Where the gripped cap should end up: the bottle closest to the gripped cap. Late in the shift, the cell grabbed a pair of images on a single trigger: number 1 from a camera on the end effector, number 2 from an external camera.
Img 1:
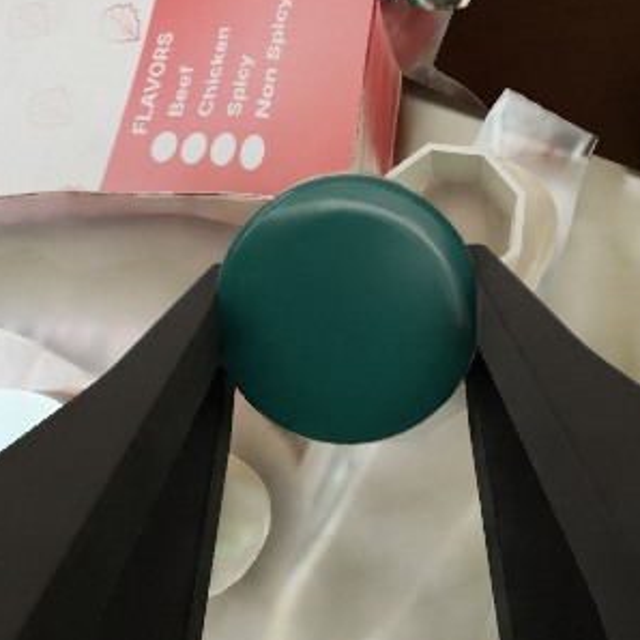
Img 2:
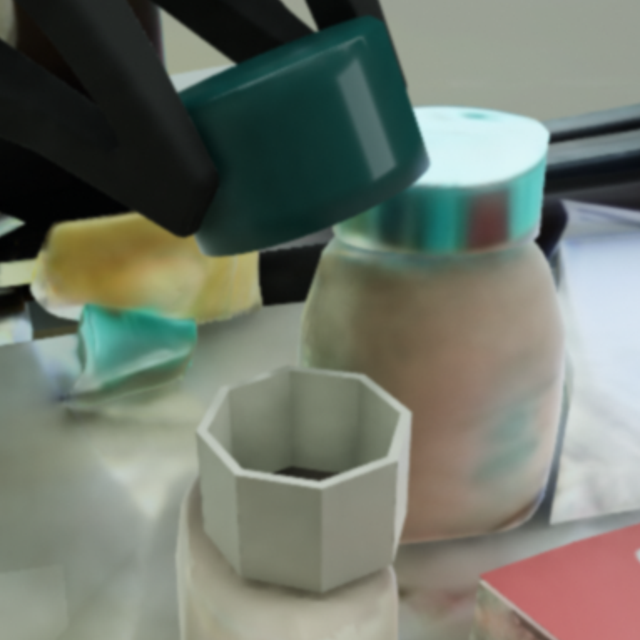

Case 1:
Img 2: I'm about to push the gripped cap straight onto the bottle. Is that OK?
Not yet. Tilt the gripped cap's upper end 20° right and 12° toward the camera, pivoting on its bottom. Move the gripped cap 1.3 mm left and 23.9 mm toward the camera. Then push it straight on.
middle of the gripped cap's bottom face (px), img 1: (348, 282)
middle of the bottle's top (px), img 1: (449, 213)
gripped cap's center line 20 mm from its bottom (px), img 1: (348, 308)
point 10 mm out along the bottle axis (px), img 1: (448, 197)
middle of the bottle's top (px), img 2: (303, 421)
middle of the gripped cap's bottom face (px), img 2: (311, 205)
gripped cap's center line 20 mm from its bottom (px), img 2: (263, 76)
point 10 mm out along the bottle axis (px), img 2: (303, 361)
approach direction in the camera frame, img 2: [0.09, 0.84, 0.53]
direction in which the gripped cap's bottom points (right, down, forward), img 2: [0.39, 0.88, 0.27]
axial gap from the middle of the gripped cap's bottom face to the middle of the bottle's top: 22.3 mm
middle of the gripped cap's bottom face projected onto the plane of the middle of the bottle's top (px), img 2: (311, 334)
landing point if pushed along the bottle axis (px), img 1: (364, 306)
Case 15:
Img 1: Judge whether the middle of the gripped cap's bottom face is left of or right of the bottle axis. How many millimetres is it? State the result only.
left, 16.5 mm
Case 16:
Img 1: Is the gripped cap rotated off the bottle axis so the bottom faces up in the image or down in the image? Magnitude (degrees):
up, 21°
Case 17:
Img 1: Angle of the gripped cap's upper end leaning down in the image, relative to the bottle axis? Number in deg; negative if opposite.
21
